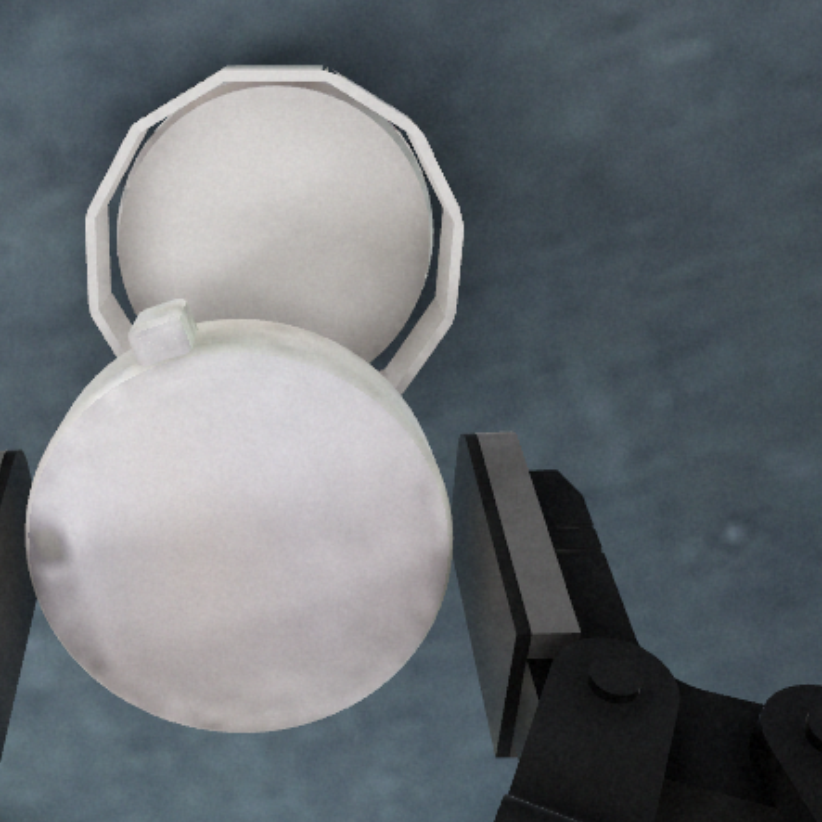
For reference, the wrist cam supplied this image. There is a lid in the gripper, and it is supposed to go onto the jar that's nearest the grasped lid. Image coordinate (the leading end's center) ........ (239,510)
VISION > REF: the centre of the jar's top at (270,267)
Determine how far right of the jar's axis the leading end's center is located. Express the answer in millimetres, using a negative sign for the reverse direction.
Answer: -0.9

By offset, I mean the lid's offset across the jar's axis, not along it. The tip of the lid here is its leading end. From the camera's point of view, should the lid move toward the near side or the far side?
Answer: Toward the near side.

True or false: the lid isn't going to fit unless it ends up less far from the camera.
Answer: True

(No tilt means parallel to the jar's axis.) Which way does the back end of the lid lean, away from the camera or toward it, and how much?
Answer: Toward the camera, 3 degrees.

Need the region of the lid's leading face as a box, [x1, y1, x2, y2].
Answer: [45, 318, 437, 679]

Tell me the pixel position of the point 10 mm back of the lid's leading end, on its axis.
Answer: (236,542)

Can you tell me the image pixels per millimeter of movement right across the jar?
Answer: 7.5

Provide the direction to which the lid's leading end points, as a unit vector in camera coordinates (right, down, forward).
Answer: [0.07, -0.35, 0.94]

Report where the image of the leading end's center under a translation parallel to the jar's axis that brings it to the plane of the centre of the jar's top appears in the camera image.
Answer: (243,472)
